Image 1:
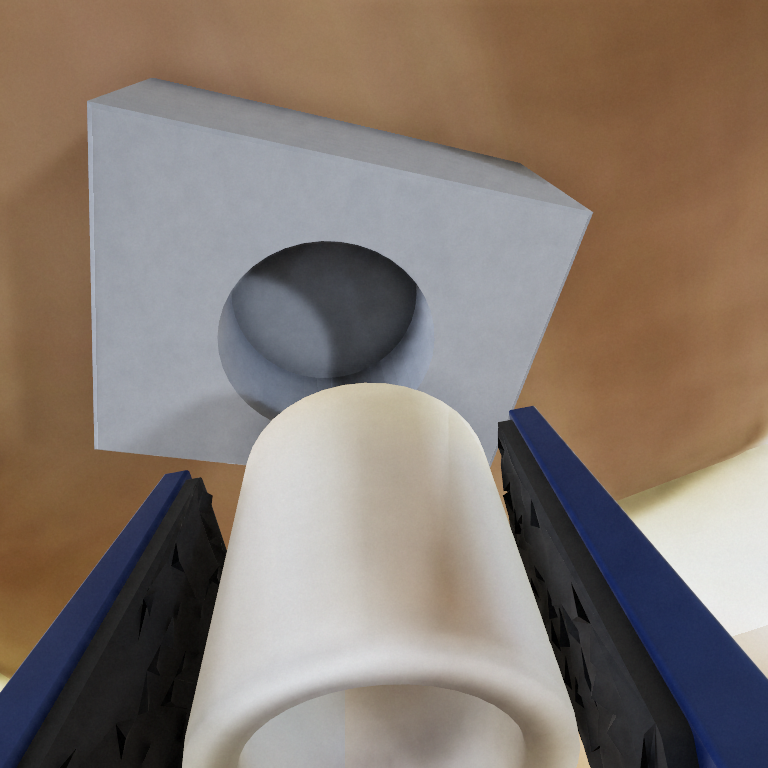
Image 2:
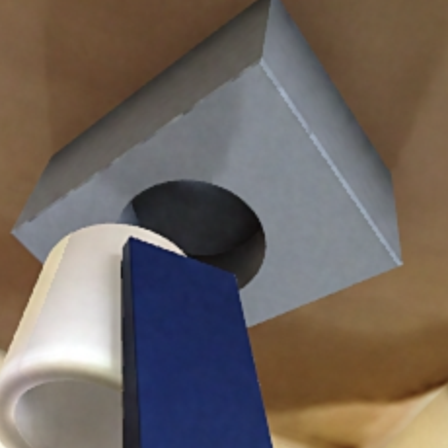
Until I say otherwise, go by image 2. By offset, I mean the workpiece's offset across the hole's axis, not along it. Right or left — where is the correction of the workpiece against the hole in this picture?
Right
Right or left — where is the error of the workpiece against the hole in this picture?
Left
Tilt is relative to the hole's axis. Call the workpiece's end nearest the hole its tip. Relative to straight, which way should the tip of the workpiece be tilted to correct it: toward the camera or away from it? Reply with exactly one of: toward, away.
toward
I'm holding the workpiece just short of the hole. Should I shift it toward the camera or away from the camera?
I should shift it away from the camera.
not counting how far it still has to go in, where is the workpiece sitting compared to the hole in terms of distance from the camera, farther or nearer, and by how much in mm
nearer, 1.2 mm
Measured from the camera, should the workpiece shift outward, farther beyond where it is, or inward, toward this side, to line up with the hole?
Outward
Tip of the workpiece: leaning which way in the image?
Left
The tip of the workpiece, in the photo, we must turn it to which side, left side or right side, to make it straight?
right
